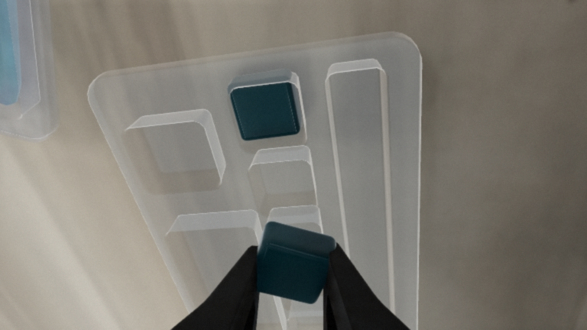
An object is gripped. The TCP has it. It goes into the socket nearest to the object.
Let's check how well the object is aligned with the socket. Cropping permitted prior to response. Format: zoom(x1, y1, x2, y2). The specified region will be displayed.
zoom(200, 110, 420, 330)
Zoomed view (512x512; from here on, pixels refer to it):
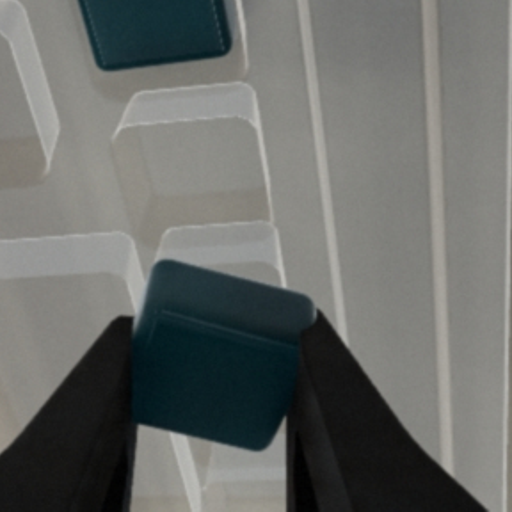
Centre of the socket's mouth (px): [193, 186]
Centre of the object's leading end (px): [215, 327]
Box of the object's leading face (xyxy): [120, 247, 319, 397]
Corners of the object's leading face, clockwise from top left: [156, 247], [319, 289], [268, 397], [120, 361]
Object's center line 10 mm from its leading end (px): [209, 389]
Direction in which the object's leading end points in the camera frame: [0.06, -0.54, 0.84]
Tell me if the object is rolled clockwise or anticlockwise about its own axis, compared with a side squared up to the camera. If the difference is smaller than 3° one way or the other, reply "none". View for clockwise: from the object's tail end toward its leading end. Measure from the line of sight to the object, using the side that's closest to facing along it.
Clockwise
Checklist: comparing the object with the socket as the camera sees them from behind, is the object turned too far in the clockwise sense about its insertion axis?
Yes
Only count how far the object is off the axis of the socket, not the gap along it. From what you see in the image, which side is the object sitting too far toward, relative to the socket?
The right
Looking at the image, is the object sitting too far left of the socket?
No
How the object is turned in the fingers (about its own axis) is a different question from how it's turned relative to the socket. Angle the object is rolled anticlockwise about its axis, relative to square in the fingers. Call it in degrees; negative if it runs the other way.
-14
